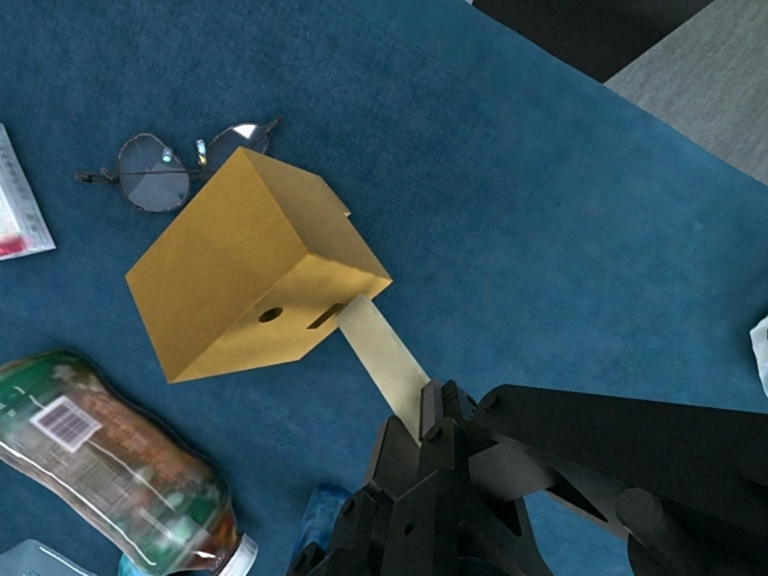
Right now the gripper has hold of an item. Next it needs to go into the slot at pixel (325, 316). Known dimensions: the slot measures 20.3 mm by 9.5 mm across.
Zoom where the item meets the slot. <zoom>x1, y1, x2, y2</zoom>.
<zoom>260, 210, 480, 430</zoom>
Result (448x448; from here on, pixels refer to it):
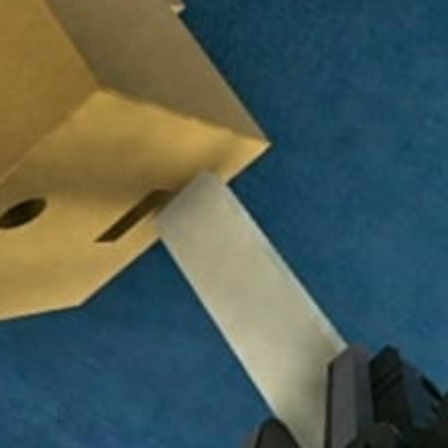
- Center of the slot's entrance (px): (134, 216)
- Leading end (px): (185, 198)
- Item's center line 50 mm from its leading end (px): (306, 372)
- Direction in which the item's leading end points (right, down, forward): [-0.55, -0.70, 0.45]
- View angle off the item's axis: 62 degrees
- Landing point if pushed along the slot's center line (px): (182, 193)
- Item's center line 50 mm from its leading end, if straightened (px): (303, 378)

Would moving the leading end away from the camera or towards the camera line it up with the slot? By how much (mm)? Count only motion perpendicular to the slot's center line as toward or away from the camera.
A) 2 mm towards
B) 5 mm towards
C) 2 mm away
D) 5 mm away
B

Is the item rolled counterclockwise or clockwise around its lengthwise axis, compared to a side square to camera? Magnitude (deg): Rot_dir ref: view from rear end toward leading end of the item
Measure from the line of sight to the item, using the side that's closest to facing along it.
Counterclockwise, 21 degrees

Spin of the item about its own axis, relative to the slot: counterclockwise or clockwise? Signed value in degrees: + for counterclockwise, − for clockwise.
0

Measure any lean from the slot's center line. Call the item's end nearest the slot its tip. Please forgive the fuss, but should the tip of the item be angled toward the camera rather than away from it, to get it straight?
Yes

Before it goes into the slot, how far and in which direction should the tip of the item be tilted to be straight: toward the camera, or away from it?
10° toward the camera
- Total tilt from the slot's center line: 10 degrees
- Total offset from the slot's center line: 13 mm
